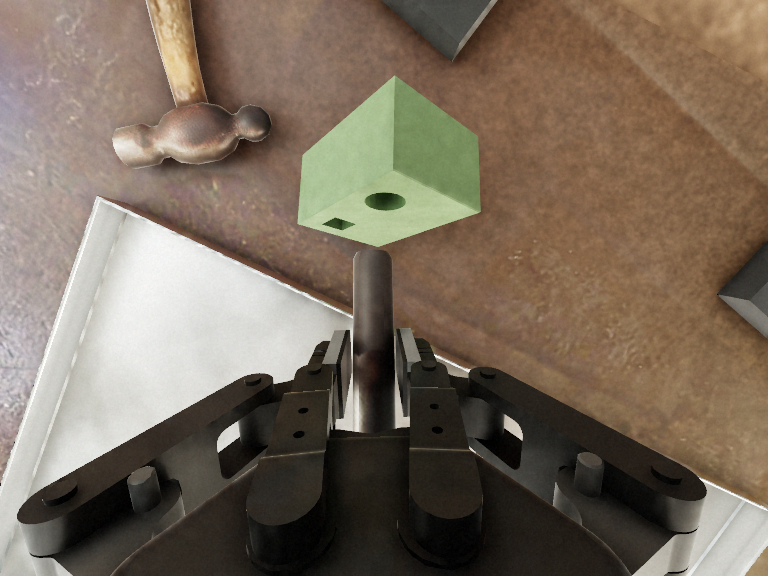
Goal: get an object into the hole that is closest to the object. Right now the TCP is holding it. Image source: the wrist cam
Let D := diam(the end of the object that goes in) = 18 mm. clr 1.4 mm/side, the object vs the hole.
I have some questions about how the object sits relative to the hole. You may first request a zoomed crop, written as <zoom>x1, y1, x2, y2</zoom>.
<zoom>150, 180, 510, 540</zoom>
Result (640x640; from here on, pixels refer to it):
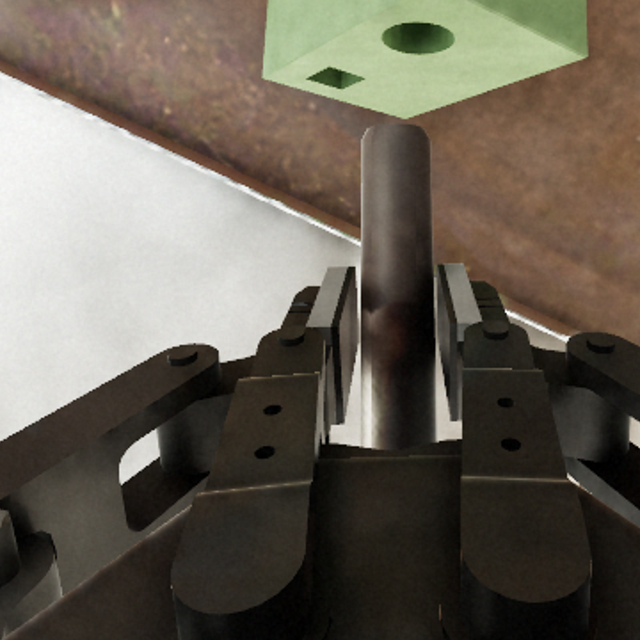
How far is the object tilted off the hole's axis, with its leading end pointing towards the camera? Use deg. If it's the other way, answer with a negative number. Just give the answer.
4.7
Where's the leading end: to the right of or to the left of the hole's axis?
Left
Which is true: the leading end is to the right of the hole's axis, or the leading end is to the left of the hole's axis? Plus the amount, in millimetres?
5.4 mm left
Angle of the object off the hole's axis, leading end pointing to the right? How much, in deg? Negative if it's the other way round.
-2.1
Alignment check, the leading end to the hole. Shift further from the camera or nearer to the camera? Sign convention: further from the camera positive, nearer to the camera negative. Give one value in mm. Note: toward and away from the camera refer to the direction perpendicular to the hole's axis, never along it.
10.3
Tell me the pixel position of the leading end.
[395, 130]
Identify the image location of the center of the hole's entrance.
[418, 39]
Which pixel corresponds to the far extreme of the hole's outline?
[417, 54]
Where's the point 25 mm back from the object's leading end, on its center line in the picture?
[396, 227]
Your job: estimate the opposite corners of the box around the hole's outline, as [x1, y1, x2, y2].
[381, 22, 454, 54]
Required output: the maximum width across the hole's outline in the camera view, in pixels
74
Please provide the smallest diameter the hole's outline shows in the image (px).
32
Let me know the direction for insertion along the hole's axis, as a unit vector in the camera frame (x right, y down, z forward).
[0.02, -0.98, 0.19]
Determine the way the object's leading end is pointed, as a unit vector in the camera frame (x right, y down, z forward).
[-0.01, -0.99, 0.11]
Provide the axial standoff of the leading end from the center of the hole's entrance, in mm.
30.0
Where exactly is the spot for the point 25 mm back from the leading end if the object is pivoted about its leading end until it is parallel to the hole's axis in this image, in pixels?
[393, 226]
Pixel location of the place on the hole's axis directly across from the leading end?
[415, 141]
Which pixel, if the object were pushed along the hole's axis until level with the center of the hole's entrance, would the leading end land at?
[399, 21]
